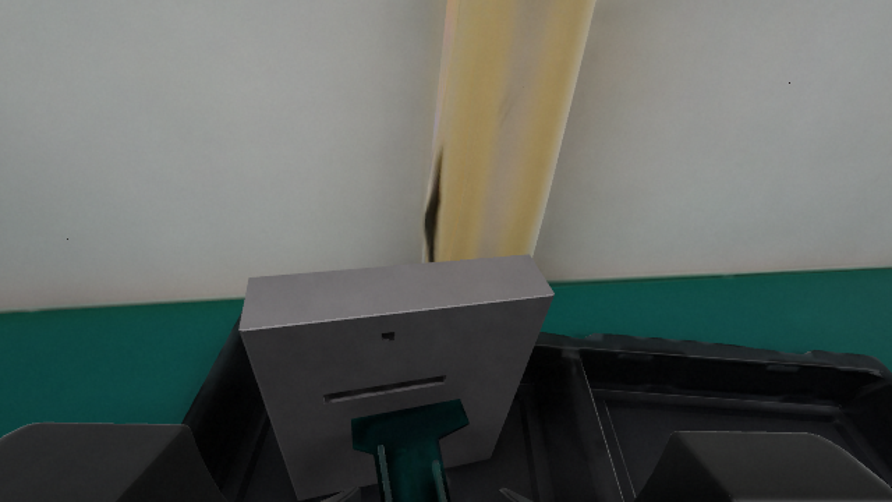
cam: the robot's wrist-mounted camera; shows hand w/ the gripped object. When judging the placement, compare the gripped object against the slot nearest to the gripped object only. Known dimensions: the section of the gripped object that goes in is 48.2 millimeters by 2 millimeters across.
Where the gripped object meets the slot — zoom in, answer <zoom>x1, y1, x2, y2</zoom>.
<zoom>280, 222, 560, 502</zoom>
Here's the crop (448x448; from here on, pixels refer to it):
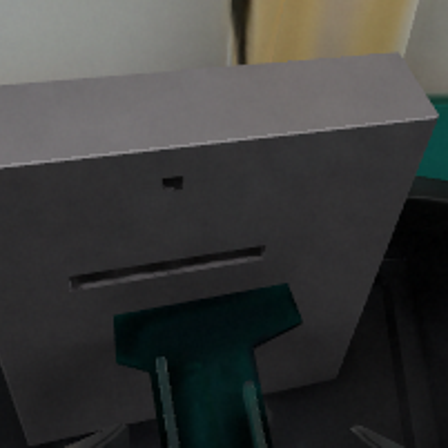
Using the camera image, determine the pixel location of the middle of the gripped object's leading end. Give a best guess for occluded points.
[202, 298]
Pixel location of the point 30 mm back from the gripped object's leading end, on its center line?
[225, 416]
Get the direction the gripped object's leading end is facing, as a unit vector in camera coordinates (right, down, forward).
[-0.25, -0.64, 0.73]
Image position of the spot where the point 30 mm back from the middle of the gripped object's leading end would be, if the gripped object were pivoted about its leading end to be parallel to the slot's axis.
[223, 416]
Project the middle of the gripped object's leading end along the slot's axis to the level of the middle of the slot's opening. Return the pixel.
[197, 270]
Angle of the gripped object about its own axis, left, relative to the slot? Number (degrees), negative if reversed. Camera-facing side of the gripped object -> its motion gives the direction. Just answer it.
3.1
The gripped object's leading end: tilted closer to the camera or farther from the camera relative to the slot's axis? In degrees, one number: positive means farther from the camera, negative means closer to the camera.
-1.0
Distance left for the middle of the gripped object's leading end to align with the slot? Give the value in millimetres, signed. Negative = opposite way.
7.0
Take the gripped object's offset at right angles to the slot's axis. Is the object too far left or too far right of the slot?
right
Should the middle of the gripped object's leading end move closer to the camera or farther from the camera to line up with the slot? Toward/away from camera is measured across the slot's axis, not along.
closer
